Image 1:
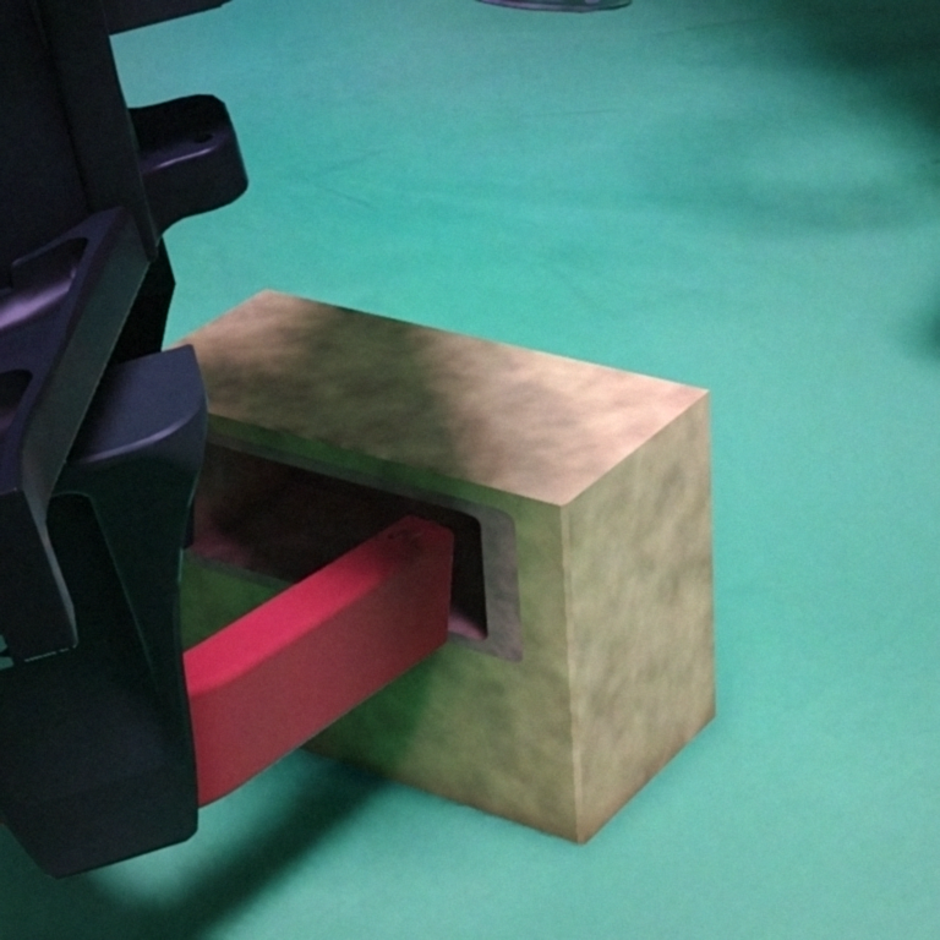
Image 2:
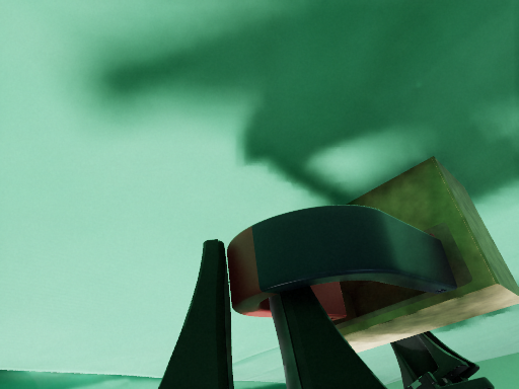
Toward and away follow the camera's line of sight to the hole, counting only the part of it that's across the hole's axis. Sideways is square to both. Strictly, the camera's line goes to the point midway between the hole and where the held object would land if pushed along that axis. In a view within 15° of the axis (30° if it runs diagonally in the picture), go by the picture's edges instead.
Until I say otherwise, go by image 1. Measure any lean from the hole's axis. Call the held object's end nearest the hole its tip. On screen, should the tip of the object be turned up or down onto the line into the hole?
up
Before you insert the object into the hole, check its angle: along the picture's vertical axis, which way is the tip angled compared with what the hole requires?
Down
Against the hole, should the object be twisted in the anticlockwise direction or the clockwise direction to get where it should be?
anticlockwise
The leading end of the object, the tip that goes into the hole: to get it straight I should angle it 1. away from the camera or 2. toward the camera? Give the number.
2
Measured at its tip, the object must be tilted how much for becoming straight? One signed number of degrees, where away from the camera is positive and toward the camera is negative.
-3°
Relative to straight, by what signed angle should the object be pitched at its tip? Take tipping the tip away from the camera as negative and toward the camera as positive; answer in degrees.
+3°
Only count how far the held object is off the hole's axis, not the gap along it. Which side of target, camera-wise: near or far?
Far.
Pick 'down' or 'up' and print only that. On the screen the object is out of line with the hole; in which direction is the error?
up
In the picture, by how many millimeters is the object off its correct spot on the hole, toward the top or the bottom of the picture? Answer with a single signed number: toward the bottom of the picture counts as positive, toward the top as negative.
-3.4 mm
